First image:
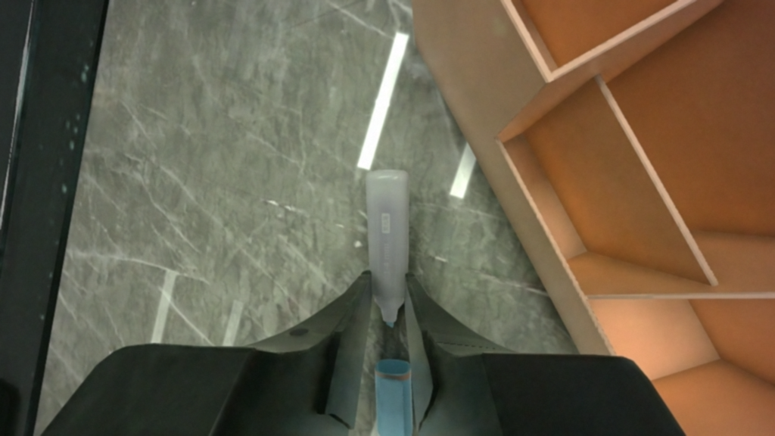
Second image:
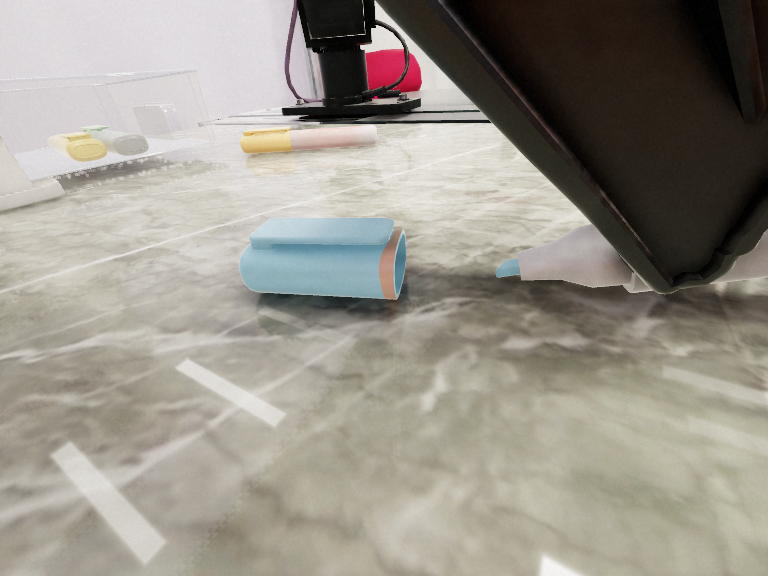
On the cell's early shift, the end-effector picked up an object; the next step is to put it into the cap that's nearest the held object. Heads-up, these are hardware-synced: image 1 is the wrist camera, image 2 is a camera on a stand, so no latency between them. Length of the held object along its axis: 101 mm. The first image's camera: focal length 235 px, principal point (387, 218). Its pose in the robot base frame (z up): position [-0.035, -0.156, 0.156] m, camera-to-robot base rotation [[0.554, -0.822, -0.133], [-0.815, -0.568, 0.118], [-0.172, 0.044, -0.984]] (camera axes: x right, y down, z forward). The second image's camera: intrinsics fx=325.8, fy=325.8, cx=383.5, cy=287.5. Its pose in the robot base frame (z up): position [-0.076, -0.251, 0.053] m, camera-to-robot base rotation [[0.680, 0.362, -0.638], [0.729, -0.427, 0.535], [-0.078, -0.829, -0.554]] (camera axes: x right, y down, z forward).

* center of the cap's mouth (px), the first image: (392, 366)
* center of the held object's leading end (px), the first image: (391, 326)
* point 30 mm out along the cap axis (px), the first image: (391, 321)
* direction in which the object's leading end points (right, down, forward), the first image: [0.02, 0.95, 0.31]
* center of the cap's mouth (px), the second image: (400, 262)
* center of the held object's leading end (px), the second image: (495, 271)
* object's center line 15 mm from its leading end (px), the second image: (557, 262)
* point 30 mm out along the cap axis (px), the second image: (513, 266)
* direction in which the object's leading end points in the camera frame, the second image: [-0.91, 0.14, 0.39]
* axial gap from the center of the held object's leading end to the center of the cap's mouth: 26 mm
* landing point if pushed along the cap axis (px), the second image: (401, 268)
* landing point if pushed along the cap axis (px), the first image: (392, 364)
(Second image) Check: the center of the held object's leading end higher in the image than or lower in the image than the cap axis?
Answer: lower
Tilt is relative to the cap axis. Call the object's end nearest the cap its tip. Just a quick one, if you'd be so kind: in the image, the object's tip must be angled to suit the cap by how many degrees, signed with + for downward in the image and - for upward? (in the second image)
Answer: -11°
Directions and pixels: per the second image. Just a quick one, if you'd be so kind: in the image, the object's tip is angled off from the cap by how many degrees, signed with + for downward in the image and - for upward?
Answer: +11°
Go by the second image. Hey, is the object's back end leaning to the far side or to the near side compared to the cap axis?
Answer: near side
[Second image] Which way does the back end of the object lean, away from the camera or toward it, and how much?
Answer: Toward the camera, 11 degrees.
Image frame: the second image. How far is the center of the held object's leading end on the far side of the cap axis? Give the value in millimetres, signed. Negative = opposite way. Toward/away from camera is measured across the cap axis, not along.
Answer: 2
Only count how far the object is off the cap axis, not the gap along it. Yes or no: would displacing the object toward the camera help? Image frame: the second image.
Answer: Yes
